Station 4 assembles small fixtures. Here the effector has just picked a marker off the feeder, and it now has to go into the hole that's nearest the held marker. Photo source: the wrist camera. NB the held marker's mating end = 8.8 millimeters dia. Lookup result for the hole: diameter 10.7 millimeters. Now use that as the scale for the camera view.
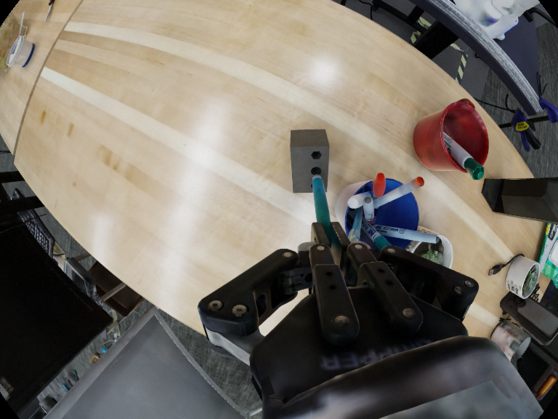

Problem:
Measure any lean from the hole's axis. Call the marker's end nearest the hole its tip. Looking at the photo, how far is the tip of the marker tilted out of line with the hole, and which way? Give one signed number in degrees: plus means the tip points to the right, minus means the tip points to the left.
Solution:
-2°
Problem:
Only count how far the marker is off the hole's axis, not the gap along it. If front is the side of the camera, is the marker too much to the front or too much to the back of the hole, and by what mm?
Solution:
Too much to the back, 3.2 mm.
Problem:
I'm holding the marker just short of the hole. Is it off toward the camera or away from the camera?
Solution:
It's off away from the camera.
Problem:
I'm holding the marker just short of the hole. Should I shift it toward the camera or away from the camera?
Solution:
I should shift it toward the camera.
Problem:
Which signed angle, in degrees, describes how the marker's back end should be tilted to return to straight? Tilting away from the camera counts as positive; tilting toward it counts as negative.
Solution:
+7°
